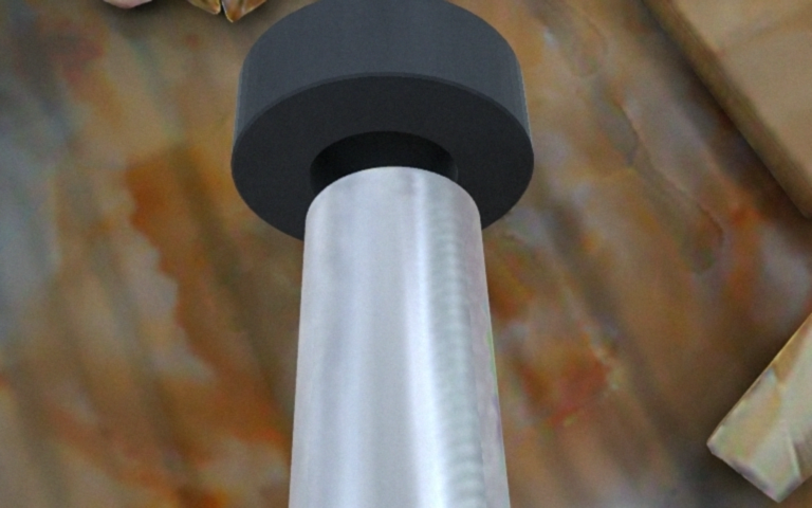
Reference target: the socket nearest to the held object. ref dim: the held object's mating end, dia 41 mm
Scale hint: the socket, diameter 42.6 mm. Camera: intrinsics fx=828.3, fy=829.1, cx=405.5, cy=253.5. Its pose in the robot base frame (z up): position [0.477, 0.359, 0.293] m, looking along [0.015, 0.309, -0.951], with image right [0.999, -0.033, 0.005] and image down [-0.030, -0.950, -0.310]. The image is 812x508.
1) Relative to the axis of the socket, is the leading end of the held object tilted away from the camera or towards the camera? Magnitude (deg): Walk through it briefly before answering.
If it were straight, the held object would be seen about 57° from end-on
It's seen about 52° from end-on
Its rear end leans 57 - 52 = 5° towards the camera, so its leading end points away from the camera
=> away, 5°
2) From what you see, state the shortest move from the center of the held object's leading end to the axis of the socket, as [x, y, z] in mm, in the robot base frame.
[-2.3, -6.1, -27.1]
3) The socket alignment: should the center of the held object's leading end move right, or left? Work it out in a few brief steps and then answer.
Leading end at (393, 222), socket at (383, 178)
Gap along the axis ≈ 33.1 mm
Pushed straight in, it lands at (389, 114)
Its miss has a component of 7.9 px right
Scale that way ≈ 3.68 px/mm
Offset = 7.9 / 3.68 = 2.1 mm
=> left
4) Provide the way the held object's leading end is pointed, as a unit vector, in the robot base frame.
[0.01, 0.95, -0.31]
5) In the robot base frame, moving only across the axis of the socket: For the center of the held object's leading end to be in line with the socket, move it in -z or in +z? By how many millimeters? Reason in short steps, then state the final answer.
Move right ≈ -2.2 mm, along [1.00, 0.00, -0.01]
Move away from the camera ≈ 27.8 mm, along [-0.01, -0.22, -0.98]
z: -2.2 × -0.01 + 27.8 × -0.98 = -27.2 mm
=> -z, 27.2 mm
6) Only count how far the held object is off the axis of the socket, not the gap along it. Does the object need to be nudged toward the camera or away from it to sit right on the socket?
Away from it
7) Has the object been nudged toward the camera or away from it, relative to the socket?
Toward it
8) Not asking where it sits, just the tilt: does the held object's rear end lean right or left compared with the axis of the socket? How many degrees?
0°
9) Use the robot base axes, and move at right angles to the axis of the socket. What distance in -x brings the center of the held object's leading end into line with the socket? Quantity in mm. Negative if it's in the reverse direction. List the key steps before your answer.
Move right ≈ -2.2 mm, along [1.00, 0.00, -0.01]
Move away from the camera ≈ 27.8 mm, along [-0.01, -0.22, -0.98]
x: -2.2 × 1.0 + 27.8 × -0.01 = -2.5 mm
=> 2.5
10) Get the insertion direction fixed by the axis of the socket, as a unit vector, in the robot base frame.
[0.00, 0.98, -0.22]
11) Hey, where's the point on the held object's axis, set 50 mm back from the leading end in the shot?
(397, 417)
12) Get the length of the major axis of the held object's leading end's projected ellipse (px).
173 px
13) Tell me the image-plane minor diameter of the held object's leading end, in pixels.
108 px
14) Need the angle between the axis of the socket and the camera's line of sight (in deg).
54°
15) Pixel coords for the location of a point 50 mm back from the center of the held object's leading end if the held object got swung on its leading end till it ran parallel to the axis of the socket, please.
(399, 426)
